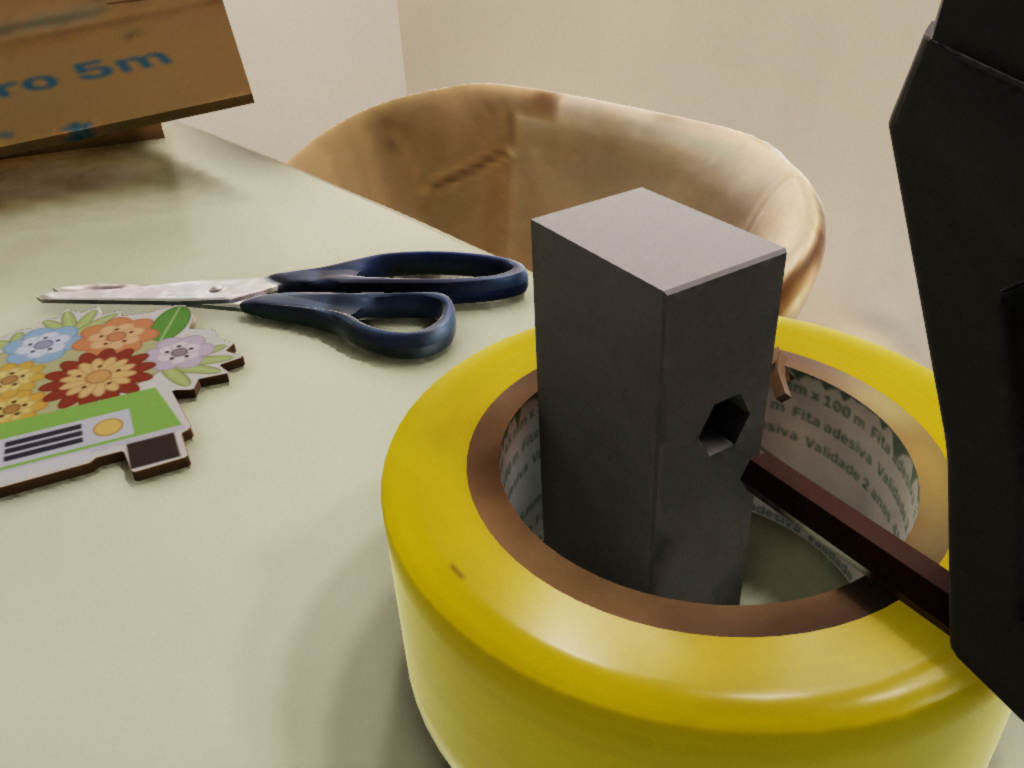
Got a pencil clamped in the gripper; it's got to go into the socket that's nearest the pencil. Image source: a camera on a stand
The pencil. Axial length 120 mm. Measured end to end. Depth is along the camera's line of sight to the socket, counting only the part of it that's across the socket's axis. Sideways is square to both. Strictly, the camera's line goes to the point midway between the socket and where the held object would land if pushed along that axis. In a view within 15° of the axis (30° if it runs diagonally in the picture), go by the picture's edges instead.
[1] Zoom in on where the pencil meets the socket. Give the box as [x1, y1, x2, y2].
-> [580, 330, 850, 600]
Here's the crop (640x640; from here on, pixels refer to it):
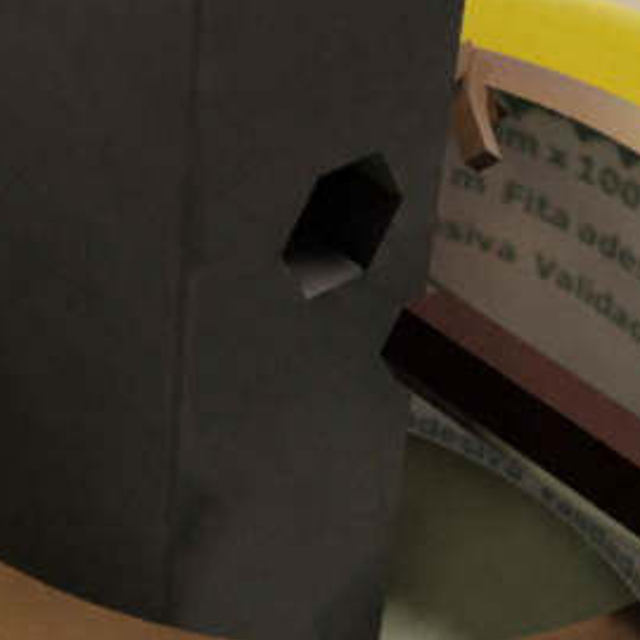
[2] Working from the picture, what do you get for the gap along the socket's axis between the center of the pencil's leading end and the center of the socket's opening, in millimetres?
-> 8 mm
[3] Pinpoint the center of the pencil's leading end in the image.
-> (418, 333)
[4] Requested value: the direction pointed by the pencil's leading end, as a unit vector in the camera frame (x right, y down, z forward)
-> [-0.52, -0.43, 0.74]
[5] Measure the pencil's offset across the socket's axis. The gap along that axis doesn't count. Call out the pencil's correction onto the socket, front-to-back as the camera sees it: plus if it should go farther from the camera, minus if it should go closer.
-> -4 mm
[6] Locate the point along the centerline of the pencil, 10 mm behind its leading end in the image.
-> (525, 407)
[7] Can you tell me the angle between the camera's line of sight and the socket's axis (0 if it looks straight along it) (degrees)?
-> 56 deg
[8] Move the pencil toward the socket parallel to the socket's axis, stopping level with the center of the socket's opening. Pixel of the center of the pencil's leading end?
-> (339, 278)
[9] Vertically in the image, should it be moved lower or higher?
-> Higher
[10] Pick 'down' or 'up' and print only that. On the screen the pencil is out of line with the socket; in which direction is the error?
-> down
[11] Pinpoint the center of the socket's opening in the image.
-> (343, 225)
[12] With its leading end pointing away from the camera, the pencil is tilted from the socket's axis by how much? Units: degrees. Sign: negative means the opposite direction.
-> 1
